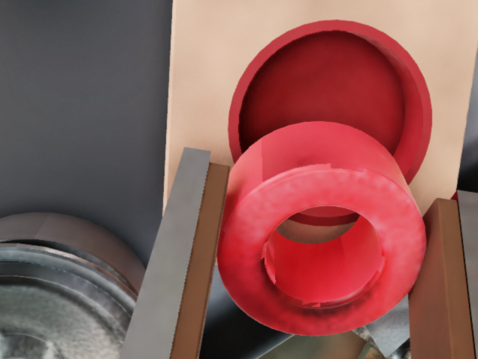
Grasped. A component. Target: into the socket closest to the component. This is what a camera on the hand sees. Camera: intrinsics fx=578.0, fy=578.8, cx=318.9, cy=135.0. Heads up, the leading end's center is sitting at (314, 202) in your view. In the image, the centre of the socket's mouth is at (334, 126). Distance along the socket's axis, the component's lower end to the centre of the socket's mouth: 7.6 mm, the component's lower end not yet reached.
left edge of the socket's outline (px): (238, 131)
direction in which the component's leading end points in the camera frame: [-0.10, -0.42, 0.90]
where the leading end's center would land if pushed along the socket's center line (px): (305, 189)
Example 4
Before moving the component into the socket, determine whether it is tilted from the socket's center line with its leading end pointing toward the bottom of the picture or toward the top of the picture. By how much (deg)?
up, 13°
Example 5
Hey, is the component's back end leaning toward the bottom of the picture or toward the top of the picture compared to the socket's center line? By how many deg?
down, 13°
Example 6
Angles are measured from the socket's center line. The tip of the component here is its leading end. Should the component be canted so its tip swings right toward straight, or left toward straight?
Left
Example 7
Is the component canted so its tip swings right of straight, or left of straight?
Right
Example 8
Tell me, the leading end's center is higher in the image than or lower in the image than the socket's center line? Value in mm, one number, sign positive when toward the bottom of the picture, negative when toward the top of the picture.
11.3
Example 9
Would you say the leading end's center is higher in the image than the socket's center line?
no
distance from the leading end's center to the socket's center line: 12.5 mm
